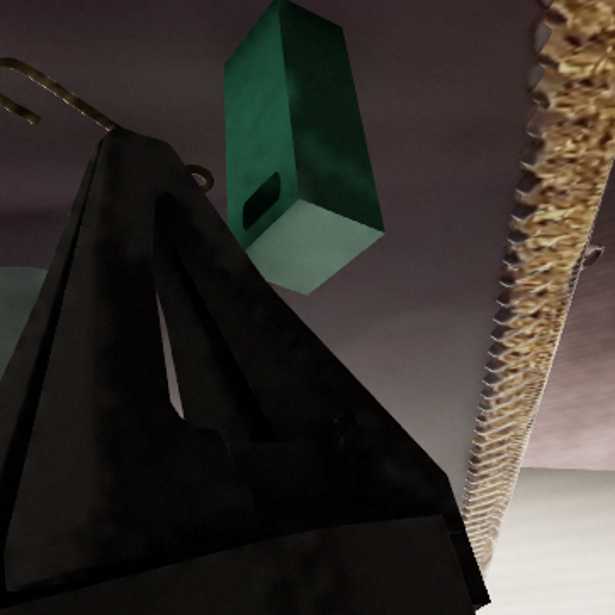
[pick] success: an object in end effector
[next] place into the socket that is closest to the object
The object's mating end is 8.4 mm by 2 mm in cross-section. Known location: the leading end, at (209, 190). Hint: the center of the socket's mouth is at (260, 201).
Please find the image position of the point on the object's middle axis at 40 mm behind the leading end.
(42, 85)

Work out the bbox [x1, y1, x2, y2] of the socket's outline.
[242, 172, 280, 230]

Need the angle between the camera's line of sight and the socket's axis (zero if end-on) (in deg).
64°

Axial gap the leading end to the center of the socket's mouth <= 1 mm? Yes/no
No

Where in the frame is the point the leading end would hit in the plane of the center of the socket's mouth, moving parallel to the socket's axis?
(253, 207)

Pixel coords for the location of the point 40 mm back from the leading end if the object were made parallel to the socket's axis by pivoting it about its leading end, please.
(24, 117)

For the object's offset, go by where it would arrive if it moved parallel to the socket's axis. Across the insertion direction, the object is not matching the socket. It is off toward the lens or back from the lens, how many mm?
Back from the lens, 2 mm.

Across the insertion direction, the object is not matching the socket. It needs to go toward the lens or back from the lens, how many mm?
Toward the lens, 2 mm.

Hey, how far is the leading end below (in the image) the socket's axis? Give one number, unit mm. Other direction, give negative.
2

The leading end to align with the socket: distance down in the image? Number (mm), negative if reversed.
-2

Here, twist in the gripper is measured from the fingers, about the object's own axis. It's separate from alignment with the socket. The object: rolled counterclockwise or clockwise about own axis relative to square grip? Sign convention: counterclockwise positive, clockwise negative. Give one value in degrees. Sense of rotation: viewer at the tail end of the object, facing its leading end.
-1

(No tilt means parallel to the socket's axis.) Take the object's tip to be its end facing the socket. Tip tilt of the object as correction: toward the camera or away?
As correction, the tip should be tilted 3° toward the camera.

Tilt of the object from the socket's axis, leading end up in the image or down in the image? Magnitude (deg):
Down, 10°

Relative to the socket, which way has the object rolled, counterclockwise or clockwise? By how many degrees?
Clockwise, 2°

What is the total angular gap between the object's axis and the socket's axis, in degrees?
10°
